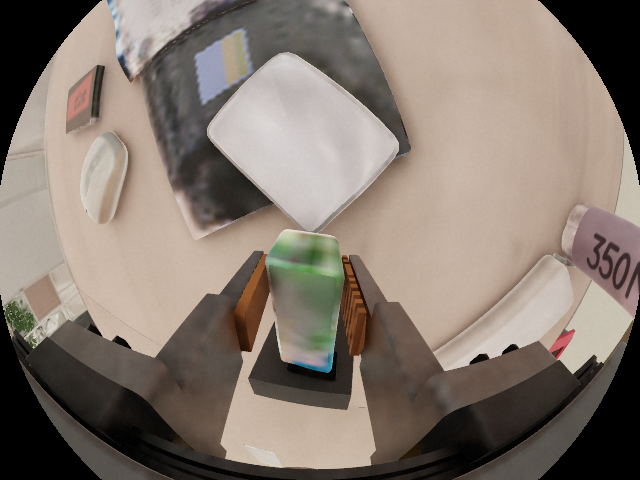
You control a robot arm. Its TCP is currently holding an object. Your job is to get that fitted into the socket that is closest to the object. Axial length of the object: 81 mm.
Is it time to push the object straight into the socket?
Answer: Not yet. Tilt the object's rear end 11 degrees away from the camera, pivoting on its leading end. Move the object 3 mm right. Then push it straight in.
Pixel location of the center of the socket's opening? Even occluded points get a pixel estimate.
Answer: (313, 363)
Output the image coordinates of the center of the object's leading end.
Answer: (308, 353)
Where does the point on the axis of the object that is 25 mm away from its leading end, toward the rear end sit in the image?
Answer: (307, 332)
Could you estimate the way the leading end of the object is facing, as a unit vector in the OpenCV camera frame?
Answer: [-0.03, 0.83, 0.55]
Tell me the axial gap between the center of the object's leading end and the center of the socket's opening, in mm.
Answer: 11 mm
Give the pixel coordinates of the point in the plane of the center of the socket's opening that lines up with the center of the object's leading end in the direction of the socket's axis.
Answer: (308, 363)
